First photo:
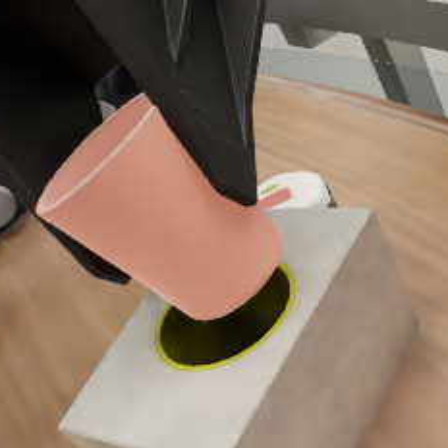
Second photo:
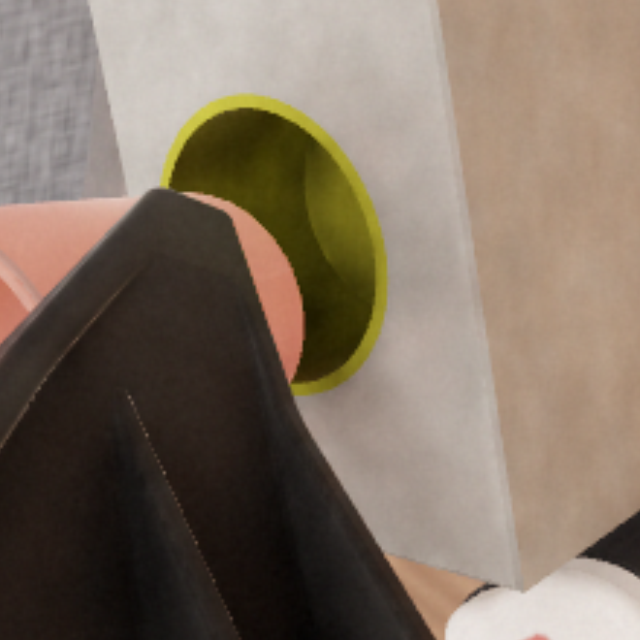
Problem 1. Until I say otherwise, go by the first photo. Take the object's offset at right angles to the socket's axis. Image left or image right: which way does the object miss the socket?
Image right

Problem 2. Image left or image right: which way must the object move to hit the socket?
Image left

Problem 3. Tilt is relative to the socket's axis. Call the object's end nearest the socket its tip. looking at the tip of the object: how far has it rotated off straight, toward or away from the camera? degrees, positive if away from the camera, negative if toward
-8.6°

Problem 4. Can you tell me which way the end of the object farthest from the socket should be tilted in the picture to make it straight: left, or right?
Right

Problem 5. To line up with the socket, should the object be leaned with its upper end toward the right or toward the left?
Its upper end should be leaned toward the right.

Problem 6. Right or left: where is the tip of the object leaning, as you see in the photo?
right
